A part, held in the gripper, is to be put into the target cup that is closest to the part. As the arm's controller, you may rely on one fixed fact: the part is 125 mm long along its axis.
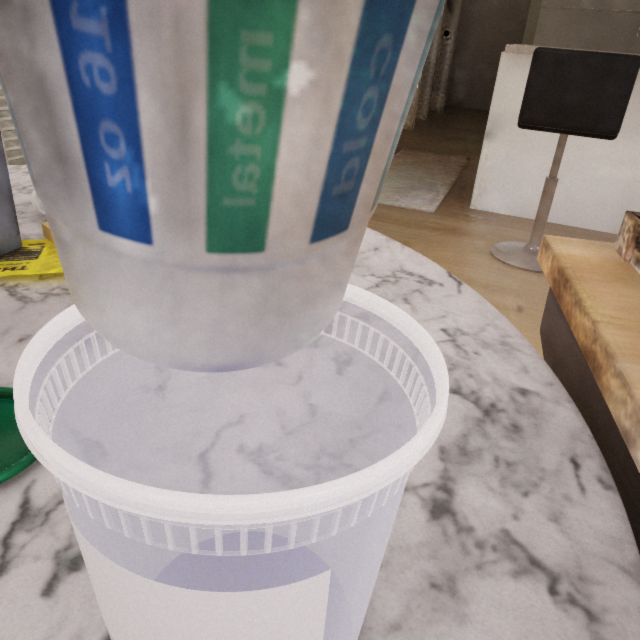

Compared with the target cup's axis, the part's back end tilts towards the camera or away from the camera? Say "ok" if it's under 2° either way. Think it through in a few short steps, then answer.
If it were straight, the part would be seen about 65° from end-on
It's seen about 51° from end-on
Its back end leans 65 - 51 = 14° towards the camera, so its lower end points away from the camera
So: Towards
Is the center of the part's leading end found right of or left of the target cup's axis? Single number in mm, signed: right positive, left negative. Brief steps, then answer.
Lower end at [213, 282], target cup at [243, 346]
Gap along the axis ≈ 20.5 mm
Pushed straight in, it lands at [215, 349]
Its miss has a component of 28.7 px left
Scale that way ≈ 3.61 px/mm
Offset = 28.7 / 3.61 = 8.0 mm
So: -8.0
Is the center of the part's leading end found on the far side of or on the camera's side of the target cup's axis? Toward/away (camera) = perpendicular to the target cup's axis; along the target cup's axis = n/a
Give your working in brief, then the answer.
Lower end at [213, 282], target cup at [243, 346]
Gap along the axis ≈ 20.5 mm
Pushed straight in, it lands at [215, 349]
Its miss has a component of 2.1 px towards the camera
Scale that way ≈ 1.87 px/mm
Offset = 2.1 / 1.87 = 1.1 mm
So: Camera's side
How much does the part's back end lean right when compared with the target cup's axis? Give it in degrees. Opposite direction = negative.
2
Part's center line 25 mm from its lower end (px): [214, 198]
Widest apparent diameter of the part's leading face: 255 px
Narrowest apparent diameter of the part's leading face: 161 px
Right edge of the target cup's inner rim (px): [431, 343]
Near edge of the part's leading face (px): [209, 377]
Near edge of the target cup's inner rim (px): [251, 495]
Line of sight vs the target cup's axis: 58°
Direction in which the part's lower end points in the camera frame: [-0.14, 0.74, 0.66]
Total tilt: 14°
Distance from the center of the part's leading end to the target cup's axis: 8.0 mm
